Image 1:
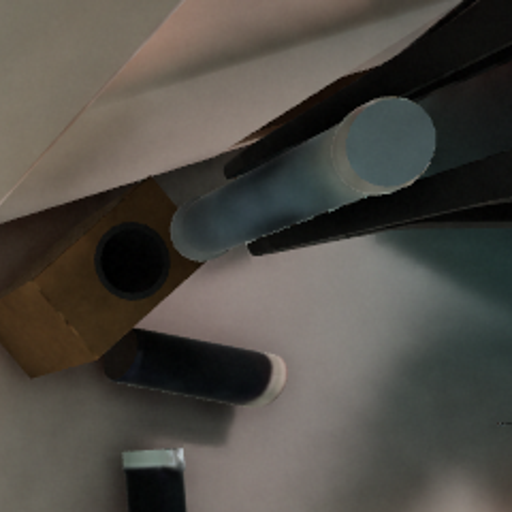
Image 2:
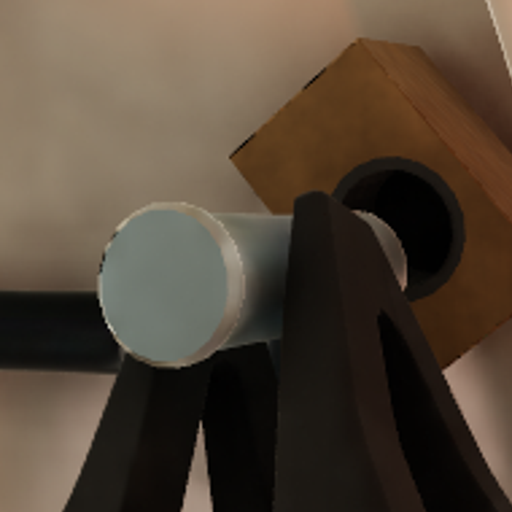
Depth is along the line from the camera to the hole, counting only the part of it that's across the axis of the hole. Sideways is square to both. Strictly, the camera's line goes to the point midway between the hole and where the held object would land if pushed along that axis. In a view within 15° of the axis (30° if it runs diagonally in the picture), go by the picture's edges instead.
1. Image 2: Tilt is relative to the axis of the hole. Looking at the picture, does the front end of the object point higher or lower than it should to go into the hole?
lower
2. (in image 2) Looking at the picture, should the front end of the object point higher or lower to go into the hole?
higher
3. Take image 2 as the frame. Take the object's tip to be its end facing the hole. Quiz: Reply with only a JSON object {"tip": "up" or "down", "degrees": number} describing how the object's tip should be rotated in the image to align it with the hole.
{"tip": "up", "degrees": 8}
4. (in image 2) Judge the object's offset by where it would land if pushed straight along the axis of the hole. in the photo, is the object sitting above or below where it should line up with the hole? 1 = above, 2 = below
2
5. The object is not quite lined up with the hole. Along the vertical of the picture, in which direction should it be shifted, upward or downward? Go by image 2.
Upward
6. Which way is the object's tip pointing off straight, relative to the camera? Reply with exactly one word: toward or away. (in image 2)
toward
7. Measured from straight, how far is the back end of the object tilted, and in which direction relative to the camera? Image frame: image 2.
2°, away from the camera
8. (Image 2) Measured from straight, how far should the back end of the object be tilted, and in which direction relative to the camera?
2°, toward the camera
